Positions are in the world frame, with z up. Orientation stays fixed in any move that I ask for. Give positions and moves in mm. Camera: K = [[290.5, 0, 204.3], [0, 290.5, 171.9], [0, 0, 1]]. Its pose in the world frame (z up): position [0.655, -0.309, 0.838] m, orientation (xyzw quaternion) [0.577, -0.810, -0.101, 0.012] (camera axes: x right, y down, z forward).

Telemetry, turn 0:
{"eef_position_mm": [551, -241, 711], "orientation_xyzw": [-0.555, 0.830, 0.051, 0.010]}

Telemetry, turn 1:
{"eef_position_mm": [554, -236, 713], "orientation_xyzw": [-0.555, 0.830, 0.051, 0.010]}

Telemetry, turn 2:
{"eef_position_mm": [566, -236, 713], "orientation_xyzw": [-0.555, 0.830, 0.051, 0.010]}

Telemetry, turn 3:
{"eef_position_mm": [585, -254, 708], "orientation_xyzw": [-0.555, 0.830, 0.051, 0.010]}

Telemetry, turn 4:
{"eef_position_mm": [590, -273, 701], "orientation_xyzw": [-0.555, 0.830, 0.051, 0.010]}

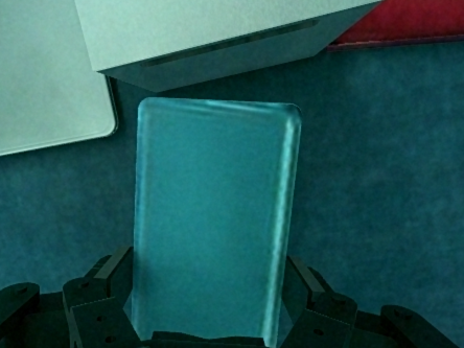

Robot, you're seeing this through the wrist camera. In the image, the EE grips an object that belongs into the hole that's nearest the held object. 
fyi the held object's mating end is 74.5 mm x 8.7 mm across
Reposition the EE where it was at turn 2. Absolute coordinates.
[566, -236, 713]

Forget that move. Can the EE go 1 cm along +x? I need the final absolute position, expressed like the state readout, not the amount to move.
[600, -273, 701]

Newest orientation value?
[-0.555, 0.830, 0.051, 0.010]
